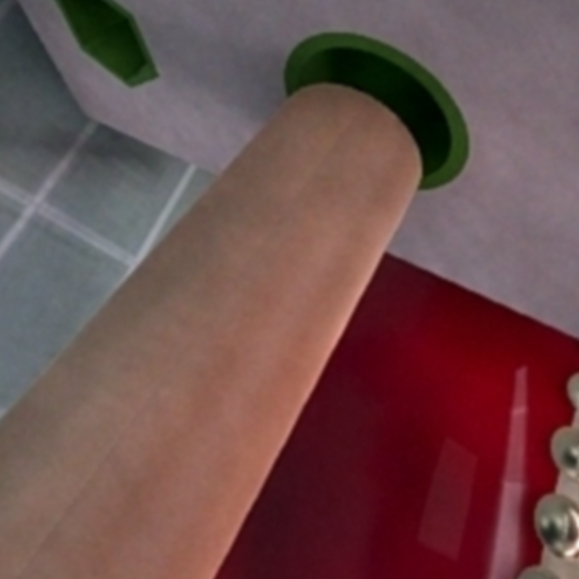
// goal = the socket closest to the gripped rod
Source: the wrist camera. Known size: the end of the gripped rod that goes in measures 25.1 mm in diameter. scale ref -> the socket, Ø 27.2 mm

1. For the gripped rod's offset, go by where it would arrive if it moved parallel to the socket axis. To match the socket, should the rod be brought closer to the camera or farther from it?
Closer
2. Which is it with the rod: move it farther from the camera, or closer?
Move it closer to the camera, 3.8 mm.
